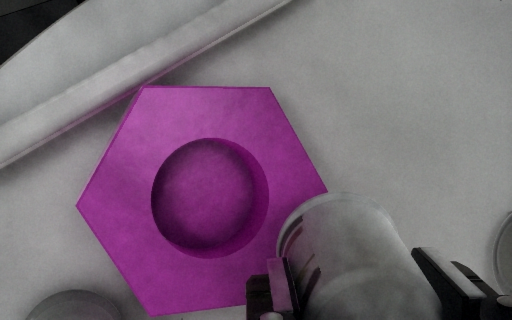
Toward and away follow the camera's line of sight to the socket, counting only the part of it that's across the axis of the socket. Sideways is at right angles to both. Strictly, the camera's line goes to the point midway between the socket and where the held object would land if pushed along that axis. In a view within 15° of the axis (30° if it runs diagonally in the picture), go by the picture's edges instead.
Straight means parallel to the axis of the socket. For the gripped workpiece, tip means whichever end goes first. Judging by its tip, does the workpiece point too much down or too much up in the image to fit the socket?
up
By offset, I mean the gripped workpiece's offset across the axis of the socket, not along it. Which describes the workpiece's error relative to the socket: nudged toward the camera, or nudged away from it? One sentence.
It's nudged away from the camera.
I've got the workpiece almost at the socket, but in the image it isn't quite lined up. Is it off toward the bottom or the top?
bottom
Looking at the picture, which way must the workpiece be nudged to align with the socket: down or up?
Up
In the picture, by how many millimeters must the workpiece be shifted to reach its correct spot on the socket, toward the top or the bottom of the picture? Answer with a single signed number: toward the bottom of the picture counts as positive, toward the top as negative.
-0.6 mm
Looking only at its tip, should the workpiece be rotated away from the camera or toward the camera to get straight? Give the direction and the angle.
Toward the camera, 9°
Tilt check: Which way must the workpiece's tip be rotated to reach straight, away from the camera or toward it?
The tip must be rotated 9° toward the camera.
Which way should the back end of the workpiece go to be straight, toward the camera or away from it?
Away from the camera, by 9°.
